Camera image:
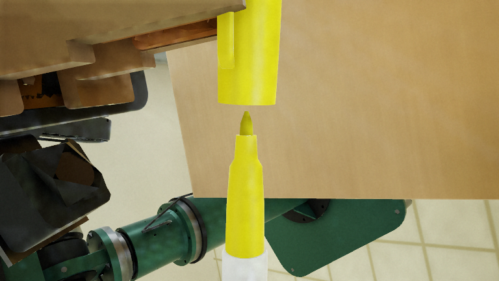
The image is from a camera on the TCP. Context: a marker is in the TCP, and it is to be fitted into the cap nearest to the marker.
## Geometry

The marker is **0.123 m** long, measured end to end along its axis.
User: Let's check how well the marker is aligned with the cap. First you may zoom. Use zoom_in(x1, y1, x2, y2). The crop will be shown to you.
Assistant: zoom_in(170, 80, 310, 220)
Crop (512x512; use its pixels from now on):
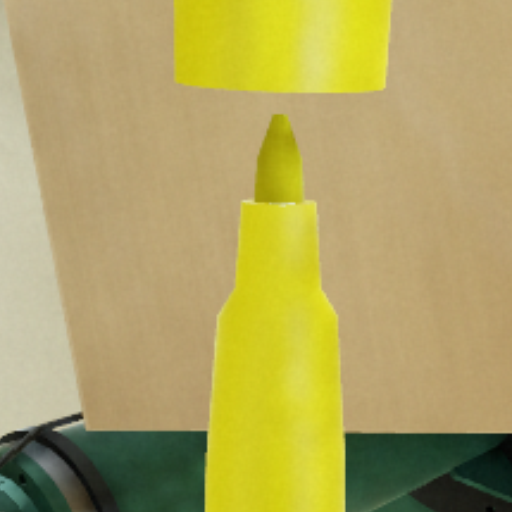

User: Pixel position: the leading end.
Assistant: (279, 114)

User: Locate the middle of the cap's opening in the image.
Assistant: (279, 83)

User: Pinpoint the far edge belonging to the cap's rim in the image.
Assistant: (280, 77)

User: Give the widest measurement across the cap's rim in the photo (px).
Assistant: 184

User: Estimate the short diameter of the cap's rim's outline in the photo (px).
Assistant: 14

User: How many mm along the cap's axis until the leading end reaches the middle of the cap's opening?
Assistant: 2.5 mm

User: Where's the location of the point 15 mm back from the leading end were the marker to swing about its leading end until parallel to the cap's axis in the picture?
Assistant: (273, 325)

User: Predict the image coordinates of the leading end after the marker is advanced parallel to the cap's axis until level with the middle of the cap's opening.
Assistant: (281, 77)

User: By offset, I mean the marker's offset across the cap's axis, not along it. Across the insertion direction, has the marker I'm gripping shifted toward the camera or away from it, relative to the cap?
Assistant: It has shifted away from the camera.

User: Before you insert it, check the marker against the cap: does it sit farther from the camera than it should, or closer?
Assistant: Farther

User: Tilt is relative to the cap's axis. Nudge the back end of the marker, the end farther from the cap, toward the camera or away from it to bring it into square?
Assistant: Away from it

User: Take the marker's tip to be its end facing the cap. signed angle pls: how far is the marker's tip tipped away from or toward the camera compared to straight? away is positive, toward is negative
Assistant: +5.2°

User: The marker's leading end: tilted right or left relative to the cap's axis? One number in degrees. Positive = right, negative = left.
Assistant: -1.1

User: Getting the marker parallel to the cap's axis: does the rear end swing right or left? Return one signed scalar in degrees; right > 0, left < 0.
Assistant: -1.1
